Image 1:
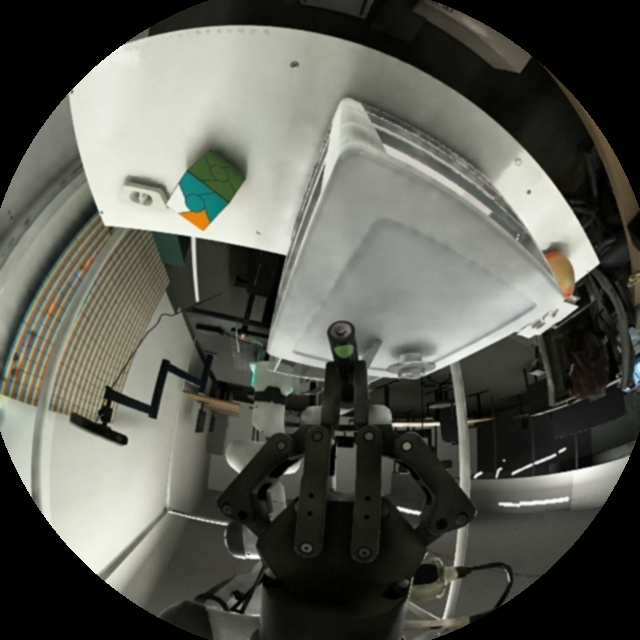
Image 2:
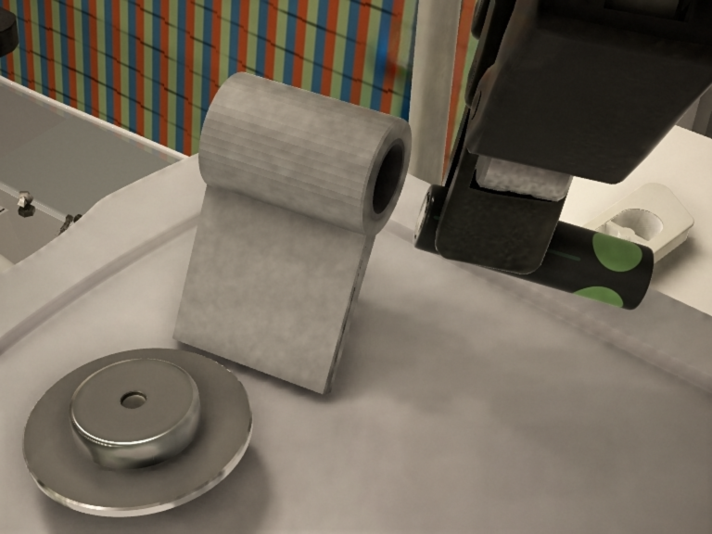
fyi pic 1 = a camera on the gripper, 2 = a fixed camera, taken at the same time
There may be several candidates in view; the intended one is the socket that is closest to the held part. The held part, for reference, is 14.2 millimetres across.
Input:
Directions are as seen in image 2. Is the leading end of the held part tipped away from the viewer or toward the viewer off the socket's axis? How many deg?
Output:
Toward, 22 deg

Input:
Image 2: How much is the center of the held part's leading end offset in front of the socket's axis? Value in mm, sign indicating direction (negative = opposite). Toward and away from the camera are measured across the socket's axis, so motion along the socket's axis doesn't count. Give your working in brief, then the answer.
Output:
Image 2: leading end at [421, 215], socket at [387, 179]
Image 1: leading end at [349, 377], socket at [348, 390]
Let g be the gap along the axis, d the offset away from image 2's camera, and s the offset downward in image 2
s ≈ 5.1 mm
In image 2 it looks 8.9 mm out along the axis: 0.96 g + 0.29 d = 8.9
In image 1 it looks -5.9 mm across the axis (down is positive): -0.99 d - 0.13 s = -5.9
Solving: g = 7.7 mm, d = 5.3 mm
=> -5.3

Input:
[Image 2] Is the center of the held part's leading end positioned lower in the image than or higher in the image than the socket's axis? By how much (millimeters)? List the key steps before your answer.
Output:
Leading end at [421, 215], socket at [387, 179]
Gap along the axis ≈ 7.7 mm
Pushed straight in, it lands at [387, 204]
Its miss has a component of 24.2 px toward the bottom of the picture
Scale that way ≈ 4.77 px/mm
Offset = 24.2 / 4.77 = 5.1 mm
=> Lower, 5.1 mm

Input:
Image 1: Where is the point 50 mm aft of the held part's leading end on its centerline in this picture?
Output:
[340, 329]

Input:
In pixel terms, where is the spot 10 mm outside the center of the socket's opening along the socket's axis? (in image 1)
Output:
[351, 387]

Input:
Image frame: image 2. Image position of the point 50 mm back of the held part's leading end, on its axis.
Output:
[644, 280]

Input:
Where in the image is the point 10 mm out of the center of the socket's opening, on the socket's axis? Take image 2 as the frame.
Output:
[432, 192]

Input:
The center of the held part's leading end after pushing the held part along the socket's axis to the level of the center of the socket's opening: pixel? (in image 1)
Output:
[347, 380]

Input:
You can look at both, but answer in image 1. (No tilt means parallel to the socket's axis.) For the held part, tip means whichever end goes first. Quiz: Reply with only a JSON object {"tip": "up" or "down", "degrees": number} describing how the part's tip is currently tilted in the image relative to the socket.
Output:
{"tip": "down", "degrees": 14}
